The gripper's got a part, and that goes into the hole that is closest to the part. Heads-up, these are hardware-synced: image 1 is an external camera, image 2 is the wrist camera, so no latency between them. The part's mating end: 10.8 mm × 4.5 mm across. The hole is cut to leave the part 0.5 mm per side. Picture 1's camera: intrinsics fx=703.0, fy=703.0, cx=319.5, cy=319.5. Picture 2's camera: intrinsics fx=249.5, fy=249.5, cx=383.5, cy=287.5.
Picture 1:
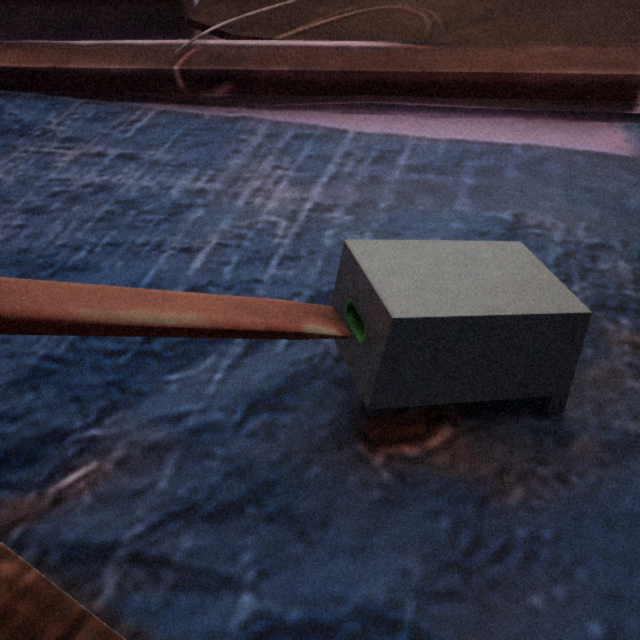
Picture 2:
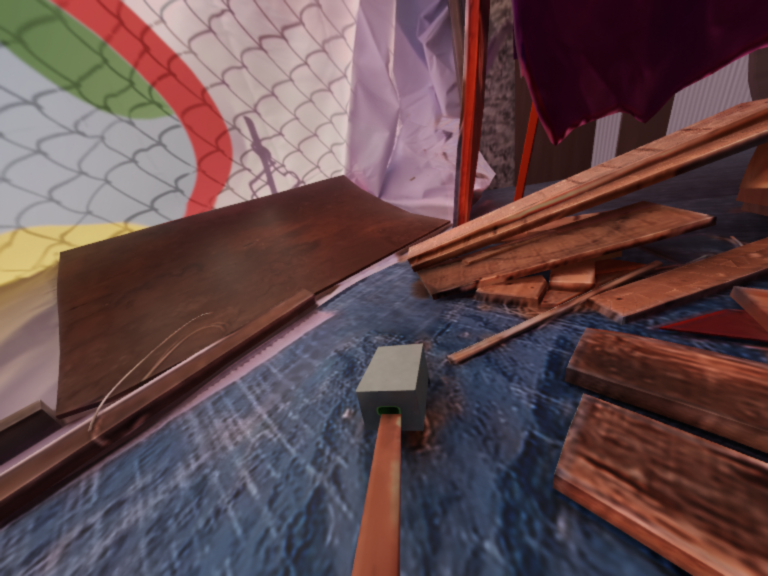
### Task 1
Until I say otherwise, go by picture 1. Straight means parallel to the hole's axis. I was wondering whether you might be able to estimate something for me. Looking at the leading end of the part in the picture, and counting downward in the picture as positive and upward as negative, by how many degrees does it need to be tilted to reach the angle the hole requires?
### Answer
-4°
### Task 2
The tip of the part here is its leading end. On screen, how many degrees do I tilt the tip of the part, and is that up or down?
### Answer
4°, up
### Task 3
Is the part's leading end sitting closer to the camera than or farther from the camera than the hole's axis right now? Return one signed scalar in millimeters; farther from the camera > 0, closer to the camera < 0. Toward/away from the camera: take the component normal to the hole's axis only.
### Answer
-3.5
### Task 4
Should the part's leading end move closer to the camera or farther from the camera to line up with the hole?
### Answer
farther
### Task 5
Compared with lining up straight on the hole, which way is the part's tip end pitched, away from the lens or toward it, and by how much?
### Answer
Away from the lens, 16°
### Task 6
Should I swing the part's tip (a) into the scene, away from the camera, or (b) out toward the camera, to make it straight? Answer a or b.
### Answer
b
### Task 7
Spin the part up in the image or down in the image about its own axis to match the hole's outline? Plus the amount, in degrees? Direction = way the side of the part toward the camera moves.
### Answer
up, 7°
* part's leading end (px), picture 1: (341, 321)
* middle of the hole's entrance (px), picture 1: (355, 321)
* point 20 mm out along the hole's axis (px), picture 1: (273, 323)
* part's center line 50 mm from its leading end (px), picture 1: (129, 311)
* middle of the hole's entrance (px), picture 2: (388, 411)
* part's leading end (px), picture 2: (391, 414)
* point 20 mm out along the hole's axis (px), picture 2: (379, 442)
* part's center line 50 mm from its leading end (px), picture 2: (382, 497)
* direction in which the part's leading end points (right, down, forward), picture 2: [0.09, -0.03, 1.00]
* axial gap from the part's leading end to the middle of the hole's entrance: 4.9 mm
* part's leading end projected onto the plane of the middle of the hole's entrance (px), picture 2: (392, 407)
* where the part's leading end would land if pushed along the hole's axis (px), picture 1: (360, 321)
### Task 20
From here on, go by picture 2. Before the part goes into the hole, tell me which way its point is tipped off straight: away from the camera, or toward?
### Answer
Away
